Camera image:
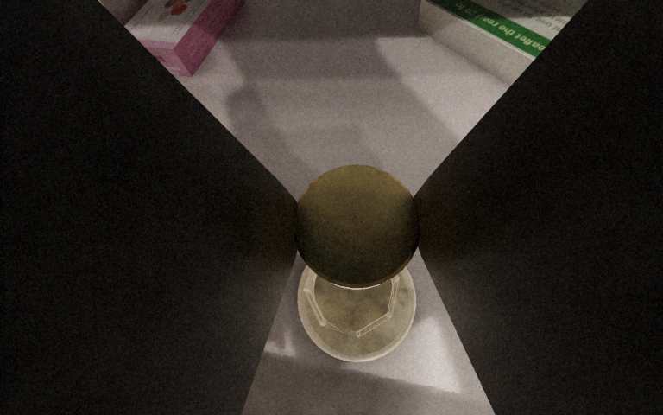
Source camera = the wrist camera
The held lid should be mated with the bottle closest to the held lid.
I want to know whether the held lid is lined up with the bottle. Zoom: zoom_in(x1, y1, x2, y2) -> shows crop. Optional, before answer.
zoom_in(190, 105, 500, 415)
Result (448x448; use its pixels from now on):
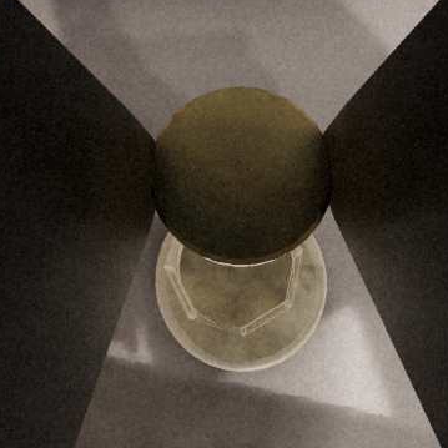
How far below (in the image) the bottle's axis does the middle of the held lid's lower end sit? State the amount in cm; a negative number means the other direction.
-1.55
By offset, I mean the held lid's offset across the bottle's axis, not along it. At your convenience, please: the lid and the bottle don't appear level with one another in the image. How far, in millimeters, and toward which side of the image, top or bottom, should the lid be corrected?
Toward the bottom, 15.5 mm
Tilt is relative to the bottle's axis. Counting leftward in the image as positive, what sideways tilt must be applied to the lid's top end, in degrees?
3°
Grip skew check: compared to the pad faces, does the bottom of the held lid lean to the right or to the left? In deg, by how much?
0 deg
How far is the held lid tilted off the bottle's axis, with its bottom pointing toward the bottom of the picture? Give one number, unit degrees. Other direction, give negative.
-7
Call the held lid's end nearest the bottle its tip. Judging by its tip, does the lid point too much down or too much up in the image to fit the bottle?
up
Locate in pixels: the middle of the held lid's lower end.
(239, 180)
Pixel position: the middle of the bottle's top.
(232, 258)
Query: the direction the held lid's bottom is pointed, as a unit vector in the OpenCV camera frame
[0.08, 0.32, 0.94]
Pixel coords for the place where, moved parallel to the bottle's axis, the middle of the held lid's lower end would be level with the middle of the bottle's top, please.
(241, 192)
